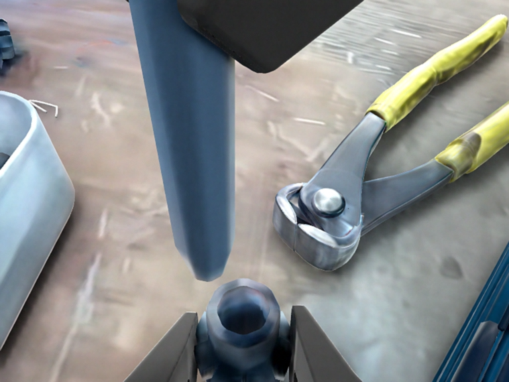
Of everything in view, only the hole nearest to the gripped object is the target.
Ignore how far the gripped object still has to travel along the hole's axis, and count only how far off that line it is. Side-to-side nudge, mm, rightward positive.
6.5 mm

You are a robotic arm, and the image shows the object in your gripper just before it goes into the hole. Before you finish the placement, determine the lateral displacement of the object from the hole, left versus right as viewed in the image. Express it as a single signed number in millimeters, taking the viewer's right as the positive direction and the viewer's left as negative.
-6.5 mm

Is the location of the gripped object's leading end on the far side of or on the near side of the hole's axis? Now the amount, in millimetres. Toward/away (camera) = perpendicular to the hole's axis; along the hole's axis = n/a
far side, 3.7 mm

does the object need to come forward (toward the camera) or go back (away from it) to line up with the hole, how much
forward, 3.7 mm

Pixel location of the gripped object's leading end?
[207, 265]

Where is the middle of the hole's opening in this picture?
[243, 309]

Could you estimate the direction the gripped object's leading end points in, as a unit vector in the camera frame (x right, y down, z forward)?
[-0.02, 0.64, 0.77]

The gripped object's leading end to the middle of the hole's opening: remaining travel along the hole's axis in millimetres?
11.7 mm

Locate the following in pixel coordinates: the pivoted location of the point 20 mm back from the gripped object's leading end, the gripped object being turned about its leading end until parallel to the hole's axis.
[200, 199]

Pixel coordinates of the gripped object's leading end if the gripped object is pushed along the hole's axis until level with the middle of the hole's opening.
[210, 294]
